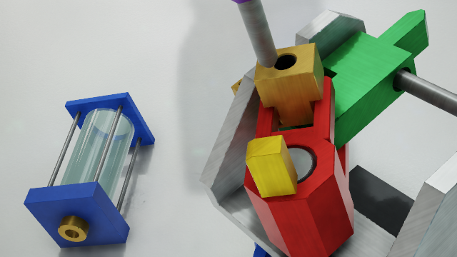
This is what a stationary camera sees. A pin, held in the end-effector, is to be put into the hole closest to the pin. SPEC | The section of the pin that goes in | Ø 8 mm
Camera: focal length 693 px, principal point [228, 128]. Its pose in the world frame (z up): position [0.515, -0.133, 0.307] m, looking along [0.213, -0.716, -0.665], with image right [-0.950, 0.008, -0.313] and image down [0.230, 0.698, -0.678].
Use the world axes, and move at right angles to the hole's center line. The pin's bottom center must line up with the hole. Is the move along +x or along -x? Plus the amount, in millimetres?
-x, 5 mm
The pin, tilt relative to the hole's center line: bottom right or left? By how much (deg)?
left, 1.1 degrees
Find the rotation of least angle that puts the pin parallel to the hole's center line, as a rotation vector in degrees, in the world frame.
[22, 5, 0]
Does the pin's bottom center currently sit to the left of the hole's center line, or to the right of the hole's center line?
left
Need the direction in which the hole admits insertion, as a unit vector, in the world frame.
[0.00, 0.00, -1.00]
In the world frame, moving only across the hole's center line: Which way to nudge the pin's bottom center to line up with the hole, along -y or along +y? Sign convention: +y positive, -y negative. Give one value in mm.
-3
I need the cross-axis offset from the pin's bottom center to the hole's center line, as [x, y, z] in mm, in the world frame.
[-5.4, -2.9, 0.0]
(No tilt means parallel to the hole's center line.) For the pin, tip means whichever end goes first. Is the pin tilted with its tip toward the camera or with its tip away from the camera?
It's tilted 22.1° with its tip away from the camera.
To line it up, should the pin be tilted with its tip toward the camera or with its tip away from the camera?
Tilt it 22.1° with its tip toward the camera.
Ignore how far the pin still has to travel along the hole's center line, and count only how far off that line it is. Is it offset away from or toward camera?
Toward
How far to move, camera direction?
2 mm away from the camera.
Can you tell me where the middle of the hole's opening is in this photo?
[284, 61]
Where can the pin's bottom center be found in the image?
[269, 62]
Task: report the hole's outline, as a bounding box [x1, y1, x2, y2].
[274, 53, 295, 69]
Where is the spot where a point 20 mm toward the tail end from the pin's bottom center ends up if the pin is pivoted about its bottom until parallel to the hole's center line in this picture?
[254, 22]
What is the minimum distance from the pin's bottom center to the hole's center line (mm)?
6 mm
